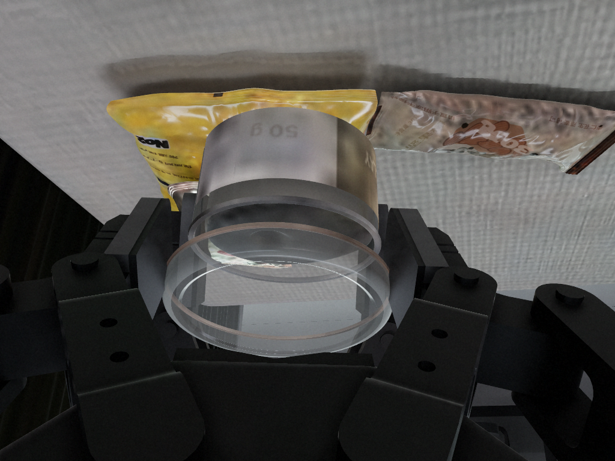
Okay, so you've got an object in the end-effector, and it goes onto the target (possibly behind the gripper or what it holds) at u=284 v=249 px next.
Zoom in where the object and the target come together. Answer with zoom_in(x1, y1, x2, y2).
zoom_in(90, 91, 460, 461)
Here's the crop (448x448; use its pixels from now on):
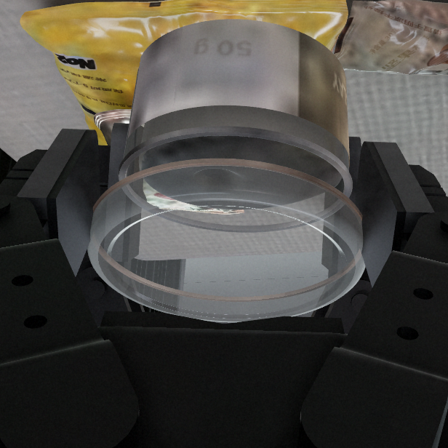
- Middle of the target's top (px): (236, 191)
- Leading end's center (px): (229, 238)
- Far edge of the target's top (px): (233, 234)
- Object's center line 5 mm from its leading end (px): (227, 257)
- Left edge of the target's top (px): (117, 185)
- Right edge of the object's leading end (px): (365, 245)
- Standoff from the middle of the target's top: 1.7 cm
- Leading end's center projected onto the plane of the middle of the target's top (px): (232, 172)
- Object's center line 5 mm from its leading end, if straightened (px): (228, 259)
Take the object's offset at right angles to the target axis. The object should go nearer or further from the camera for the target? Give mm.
Further, 11 mm.
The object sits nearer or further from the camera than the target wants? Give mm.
Nearer, 11 mm.
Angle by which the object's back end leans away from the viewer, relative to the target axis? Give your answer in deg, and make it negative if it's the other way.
-8
